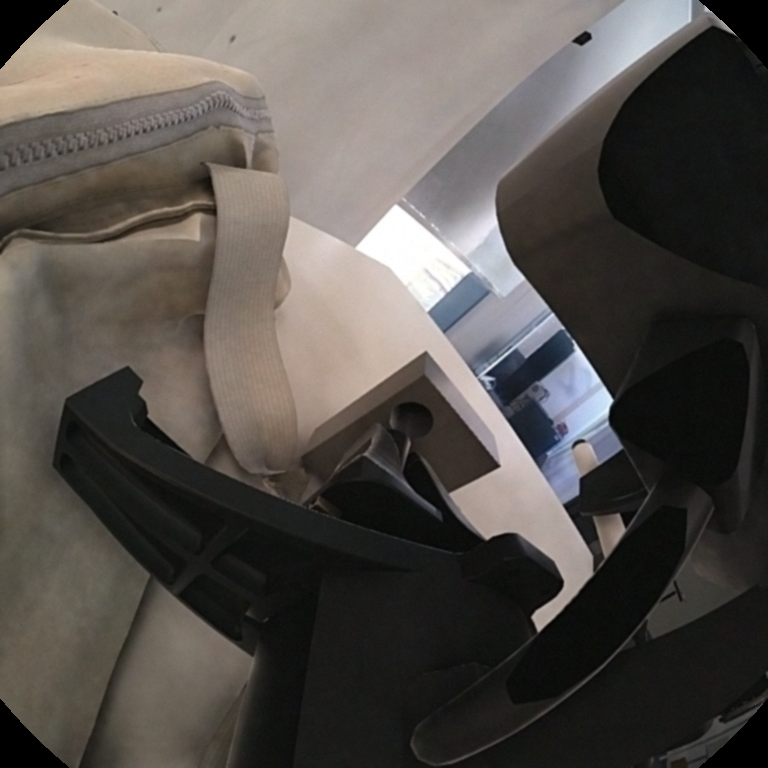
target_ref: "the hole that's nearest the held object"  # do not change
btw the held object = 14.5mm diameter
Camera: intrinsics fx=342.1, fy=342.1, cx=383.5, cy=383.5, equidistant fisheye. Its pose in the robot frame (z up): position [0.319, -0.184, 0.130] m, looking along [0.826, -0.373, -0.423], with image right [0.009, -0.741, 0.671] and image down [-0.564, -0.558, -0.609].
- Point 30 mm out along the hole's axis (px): (405, 466)
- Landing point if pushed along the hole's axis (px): (395, 436)

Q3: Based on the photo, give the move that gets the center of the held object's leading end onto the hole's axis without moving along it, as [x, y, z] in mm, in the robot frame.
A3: [0.2, 0.9, 11.3]

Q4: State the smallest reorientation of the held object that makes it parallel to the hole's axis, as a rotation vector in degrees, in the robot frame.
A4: [1, 8, 0]

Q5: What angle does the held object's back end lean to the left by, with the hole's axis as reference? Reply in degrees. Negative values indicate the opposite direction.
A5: 5

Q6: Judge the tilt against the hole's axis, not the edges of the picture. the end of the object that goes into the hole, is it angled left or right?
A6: right
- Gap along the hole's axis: 3.5 mm

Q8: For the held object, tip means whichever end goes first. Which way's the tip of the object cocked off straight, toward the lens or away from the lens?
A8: Toward

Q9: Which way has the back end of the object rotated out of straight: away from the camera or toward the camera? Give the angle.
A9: Away from the camera, 7°
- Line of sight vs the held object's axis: 45°

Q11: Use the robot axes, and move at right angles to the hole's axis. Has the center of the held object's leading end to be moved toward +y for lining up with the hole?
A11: Yes

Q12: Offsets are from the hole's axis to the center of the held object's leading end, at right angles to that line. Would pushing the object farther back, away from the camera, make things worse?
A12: Yes

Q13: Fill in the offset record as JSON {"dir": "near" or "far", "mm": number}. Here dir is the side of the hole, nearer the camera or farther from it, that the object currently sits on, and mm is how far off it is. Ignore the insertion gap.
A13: {"dir": "far", "mm": 9.6}
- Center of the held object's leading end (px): (394, 441)
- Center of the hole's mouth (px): (411, 421)
